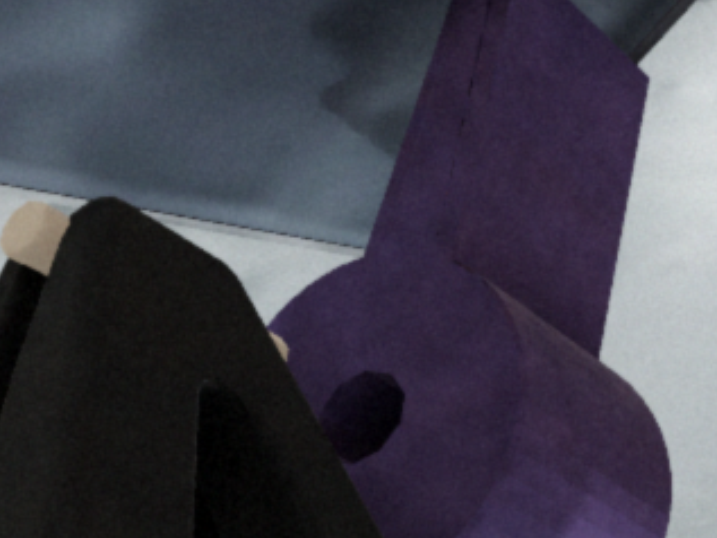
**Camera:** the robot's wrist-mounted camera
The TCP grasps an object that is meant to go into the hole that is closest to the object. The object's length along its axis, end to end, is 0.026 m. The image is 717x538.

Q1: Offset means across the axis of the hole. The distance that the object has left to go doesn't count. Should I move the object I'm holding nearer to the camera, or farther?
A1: I should move it farther.

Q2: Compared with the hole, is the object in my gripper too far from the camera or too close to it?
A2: It's too close to the camera.
